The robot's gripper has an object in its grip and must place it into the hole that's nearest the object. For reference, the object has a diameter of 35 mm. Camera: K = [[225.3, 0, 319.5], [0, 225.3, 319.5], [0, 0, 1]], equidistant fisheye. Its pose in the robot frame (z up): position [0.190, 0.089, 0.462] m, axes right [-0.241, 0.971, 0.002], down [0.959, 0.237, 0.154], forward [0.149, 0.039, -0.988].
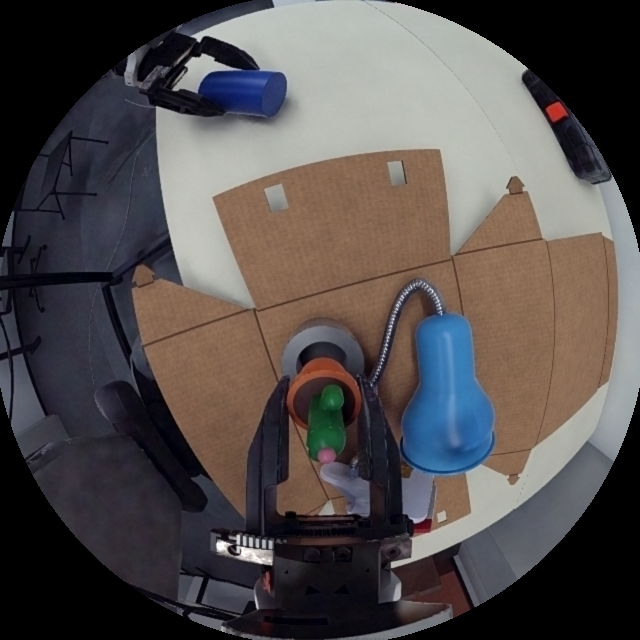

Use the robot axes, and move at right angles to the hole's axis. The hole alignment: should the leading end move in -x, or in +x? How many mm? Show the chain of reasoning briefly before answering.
Move right ≈ 0.0 mm, along [-0.28, 0.96, 0.00]
Move away from the camera ≈ 1.6 mm, along [0.96, 0.28, 0.00]
x: 0.0 × -0.28 + 1.6 × 0.96 = 1.5 mm
So: 1.5 mm +x
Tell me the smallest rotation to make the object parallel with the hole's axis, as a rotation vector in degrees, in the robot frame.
[0, -1, 0]
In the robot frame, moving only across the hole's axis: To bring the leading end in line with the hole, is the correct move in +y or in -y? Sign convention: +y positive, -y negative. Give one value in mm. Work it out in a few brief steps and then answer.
Move right ≈ 0.0 mm, along [-0.28, 0.96, 0.00]
Move away from the camera ≈ 1.6 mm, along [0.96, 0.28, 0.00]
y: 0.0 × 0.96 + 1.6 × 0.28 = 0.4 mm
So: 0.4
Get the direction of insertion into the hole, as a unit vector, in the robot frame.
[0.00, 0.00, -1.00]
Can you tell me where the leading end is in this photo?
[323, 379]
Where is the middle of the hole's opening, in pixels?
[322, 367]
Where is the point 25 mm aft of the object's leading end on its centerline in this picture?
[324, 400]
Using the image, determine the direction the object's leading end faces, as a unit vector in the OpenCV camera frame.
[-0.01, -0.17, 0.99]
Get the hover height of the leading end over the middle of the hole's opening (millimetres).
23.8
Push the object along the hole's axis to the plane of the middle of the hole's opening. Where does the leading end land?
[322, 365]
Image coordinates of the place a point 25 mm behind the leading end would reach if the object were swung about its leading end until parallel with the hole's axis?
[323, 400]
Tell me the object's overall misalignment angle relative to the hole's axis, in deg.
1
